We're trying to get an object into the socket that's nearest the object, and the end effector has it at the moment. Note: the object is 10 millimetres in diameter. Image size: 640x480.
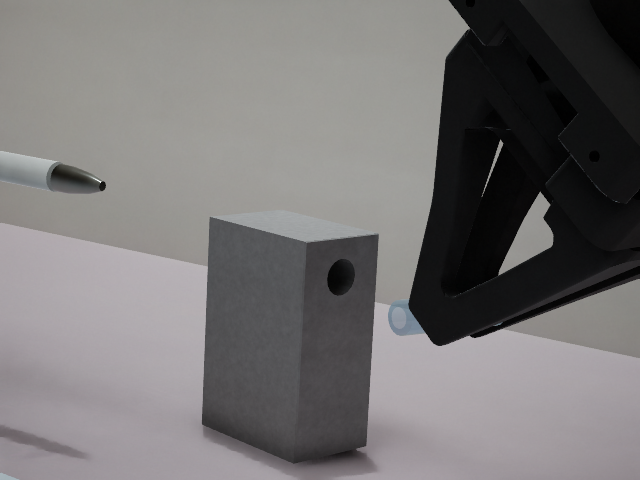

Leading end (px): [398, 318]
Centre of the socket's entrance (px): [341, 277]
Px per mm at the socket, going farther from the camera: 2.5
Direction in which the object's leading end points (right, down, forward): [-0.70, 0.11, 0.70]
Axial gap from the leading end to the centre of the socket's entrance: 23.9 mm
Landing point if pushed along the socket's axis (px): [339, 300]
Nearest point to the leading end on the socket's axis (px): [400, 293]
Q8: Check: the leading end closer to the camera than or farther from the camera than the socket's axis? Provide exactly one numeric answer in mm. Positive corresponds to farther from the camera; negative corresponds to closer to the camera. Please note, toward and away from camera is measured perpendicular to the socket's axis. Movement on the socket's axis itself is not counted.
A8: 2.0
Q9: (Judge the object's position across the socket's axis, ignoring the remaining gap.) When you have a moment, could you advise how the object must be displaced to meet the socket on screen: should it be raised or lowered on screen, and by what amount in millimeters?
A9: Raised, 6.4 mm
